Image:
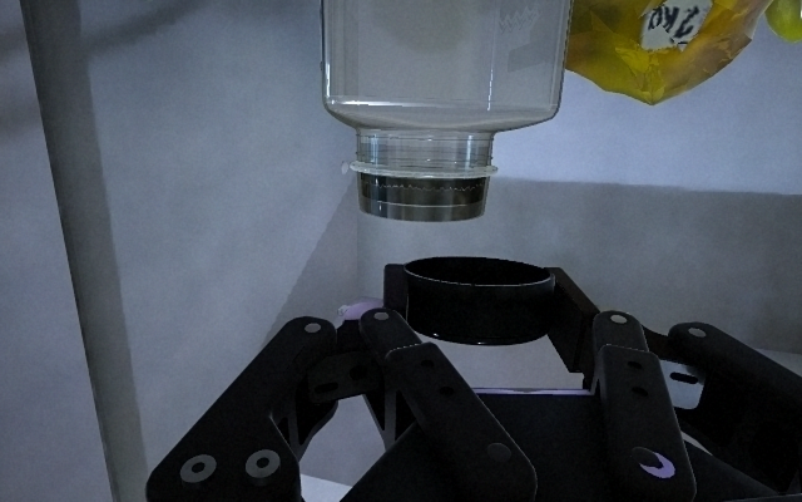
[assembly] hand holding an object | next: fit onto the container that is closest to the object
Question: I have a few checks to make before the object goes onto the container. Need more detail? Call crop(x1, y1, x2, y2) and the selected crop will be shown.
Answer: crop(340, 62, 780, 502)
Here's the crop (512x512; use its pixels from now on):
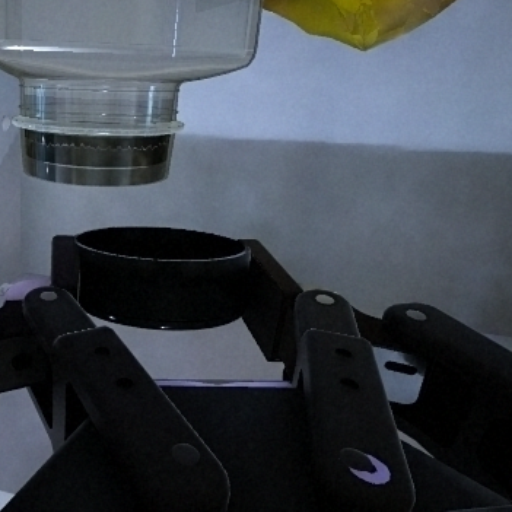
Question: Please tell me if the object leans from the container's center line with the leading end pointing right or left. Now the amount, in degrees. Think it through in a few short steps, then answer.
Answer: Leading end at [158, 240]
10 mm back along its center line: [157, 271]
If it were straight, that would be at [156, 270]
The difference has a component of 0.6 px right
At about 3.19 px/mm, that's 0.6 / 3.19 = 0.2 mm
Its back end leans asin(0.2 / 10) = 1° that way, so its leading end points left
Final answer: 1° left
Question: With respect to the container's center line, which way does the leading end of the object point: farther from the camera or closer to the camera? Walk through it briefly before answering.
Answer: Leading end at [158, 240]
10 mm back along its center line: [157, 271]
If it were straight, that would be at [156, 270]
The difference has a component of 1.4 px closer to the camera
At about 1.17 px/mm, that's 1.4 / 1.17 = 1.2 mm
Its back end leans asin(1.2 / 10) = 7° that way, so its leading end points farther from the camera
Final answer: Farther
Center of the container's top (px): [95, 171]
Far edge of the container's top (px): [99, 159]
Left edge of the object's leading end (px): [71, 236]
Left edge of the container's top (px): [23, 167]
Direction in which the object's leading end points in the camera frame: [0.02, -0.99, -0.16]
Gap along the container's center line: 18.0 mm
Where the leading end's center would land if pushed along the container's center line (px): [163, 184]
